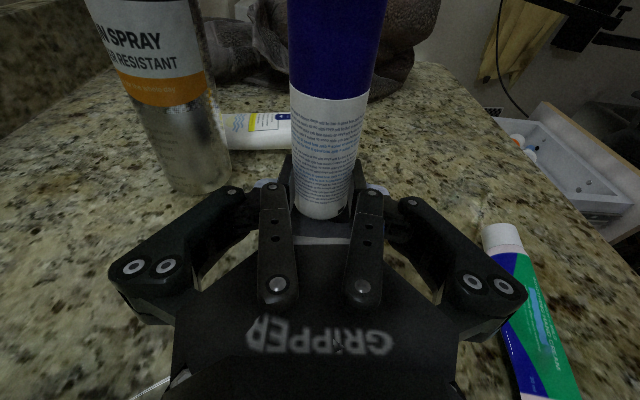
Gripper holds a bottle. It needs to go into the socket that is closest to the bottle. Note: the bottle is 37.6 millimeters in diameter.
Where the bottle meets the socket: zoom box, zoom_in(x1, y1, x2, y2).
zoom_in(140, 0, 440, 300)
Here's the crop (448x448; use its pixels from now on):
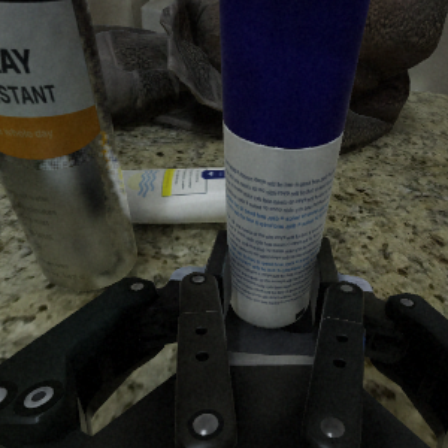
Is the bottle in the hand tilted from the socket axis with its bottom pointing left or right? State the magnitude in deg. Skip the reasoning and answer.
right, 3 degrees
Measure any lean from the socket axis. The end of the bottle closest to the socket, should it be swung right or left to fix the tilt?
It should be swung left.
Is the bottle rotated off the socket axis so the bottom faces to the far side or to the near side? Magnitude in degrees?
far side, 1 degree
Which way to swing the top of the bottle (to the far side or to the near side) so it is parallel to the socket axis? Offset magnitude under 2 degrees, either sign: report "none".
none
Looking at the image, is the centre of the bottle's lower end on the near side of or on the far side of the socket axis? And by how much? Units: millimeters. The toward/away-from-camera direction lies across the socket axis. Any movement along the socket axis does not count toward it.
near side, 4.3 mm
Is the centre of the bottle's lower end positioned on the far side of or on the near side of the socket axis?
near side
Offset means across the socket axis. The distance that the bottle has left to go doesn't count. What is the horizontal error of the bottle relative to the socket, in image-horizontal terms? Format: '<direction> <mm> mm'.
left 12.9 mm
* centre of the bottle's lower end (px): (268, 300)
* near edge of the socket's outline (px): (290, 332)
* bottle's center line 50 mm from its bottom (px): (276, 211)
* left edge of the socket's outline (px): (256, 292)
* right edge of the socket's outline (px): (336, 309)
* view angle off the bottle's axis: 42 degrees
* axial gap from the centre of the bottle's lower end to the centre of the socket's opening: 0.9 mm
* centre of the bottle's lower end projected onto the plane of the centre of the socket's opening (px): (268, 301)
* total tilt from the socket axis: 3 degrees
